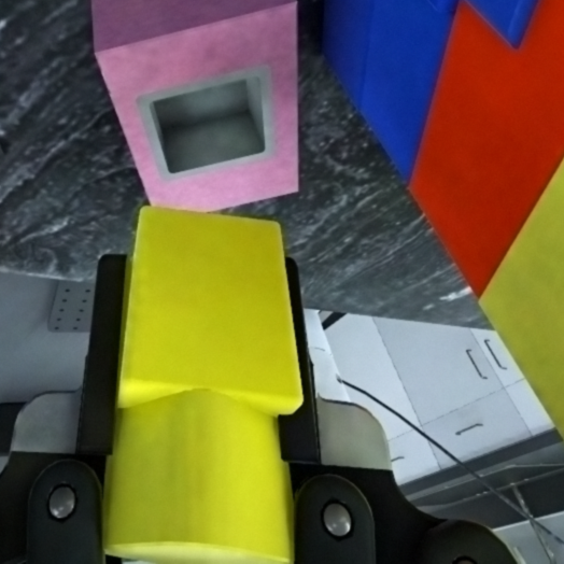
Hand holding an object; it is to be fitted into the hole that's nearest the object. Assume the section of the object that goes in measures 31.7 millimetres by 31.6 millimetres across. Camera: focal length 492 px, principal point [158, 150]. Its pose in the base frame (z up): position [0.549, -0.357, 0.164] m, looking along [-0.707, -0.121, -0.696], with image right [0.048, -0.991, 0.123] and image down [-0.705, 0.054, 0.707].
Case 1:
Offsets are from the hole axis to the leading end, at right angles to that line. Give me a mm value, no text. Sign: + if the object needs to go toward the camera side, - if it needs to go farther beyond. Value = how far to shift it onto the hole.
-13
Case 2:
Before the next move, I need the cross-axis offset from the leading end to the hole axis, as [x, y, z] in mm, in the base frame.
[-9.0, -14.8, 0.0]
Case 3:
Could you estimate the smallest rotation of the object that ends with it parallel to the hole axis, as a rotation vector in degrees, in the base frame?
[11, 1, 0]
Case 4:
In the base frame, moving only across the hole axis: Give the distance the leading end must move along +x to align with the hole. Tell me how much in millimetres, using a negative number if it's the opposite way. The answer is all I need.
-9
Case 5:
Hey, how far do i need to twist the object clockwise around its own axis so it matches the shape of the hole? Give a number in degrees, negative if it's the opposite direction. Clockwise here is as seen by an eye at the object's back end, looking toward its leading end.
-19
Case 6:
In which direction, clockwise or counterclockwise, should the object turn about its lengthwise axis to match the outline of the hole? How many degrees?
counterclockwise, 19°
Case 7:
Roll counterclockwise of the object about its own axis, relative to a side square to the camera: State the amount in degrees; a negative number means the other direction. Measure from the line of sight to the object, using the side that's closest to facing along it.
-10
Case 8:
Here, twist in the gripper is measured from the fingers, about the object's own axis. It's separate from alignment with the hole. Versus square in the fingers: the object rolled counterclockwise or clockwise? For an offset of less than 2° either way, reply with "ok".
clockwise
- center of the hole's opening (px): [210, 128]
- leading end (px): [199, 251]
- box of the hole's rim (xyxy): [147, 75, 265, 174]
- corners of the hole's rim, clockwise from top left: [147, 102], [259, 75], [265, 151], [169, 174]
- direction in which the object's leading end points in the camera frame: [0.07, -0.71, 0.70]
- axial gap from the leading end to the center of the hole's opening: 53 mm
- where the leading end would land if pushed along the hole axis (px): [169, 110]
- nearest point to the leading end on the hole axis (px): [251, 266]
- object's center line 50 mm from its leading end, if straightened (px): [251, 495]
